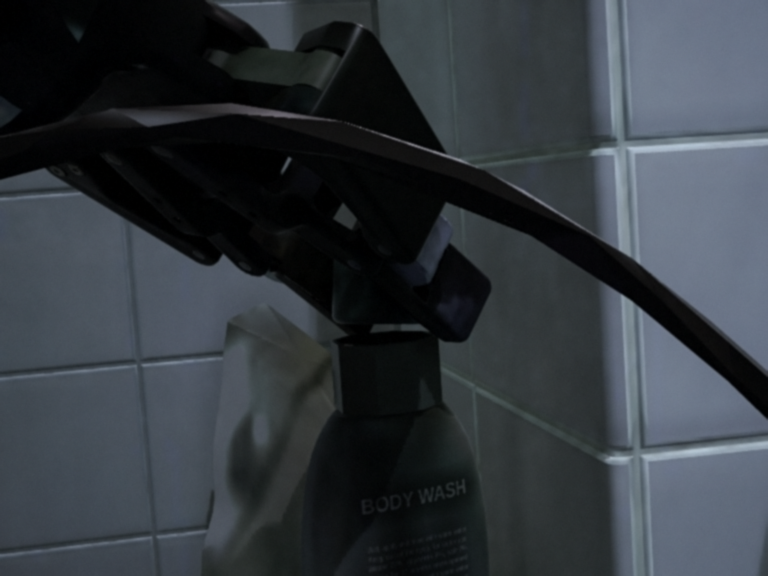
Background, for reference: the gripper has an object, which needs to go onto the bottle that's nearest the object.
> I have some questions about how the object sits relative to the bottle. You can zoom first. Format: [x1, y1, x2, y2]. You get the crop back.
[280, 220, 490, 430]
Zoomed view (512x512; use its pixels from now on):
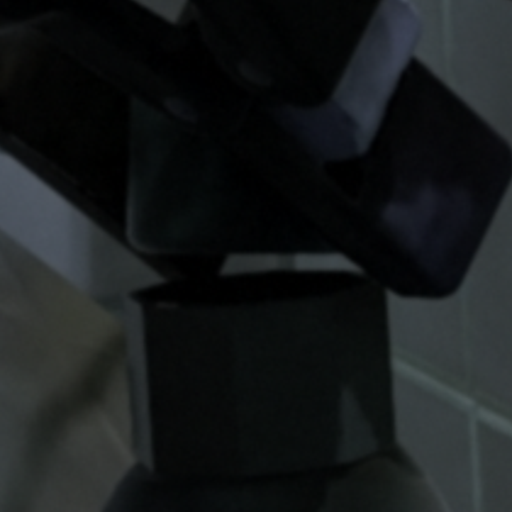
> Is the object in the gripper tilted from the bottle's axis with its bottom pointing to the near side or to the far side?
Near side
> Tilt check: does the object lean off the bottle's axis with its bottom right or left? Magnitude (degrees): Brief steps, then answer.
Bottom at (279, 253)
10 mm back along its center line: (280, 170)
If it were straight, that would be at (273, 170)
The difference has a component of 7.1 px right
At about 8.36 px/mm, that's 7.1 / 8.36 = 0.8 mm
Its rear end leans asin(0.8 / 10) = 5° that way, so its bottom points left
Final answer: Left, 5°
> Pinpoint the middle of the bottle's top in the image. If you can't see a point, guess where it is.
(251, 286)
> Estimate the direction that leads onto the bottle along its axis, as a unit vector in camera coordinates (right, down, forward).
[0.07, 0.99, 0.08]
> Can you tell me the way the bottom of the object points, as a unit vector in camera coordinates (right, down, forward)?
[-0.02, 1.00, -0.01]
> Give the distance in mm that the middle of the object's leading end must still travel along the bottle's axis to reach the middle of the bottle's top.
3.2 mm
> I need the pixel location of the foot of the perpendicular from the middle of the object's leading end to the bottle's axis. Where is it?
(249, 259)
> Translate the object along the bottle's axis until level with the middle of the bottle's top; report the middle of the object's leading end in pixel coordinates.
(280, 280)
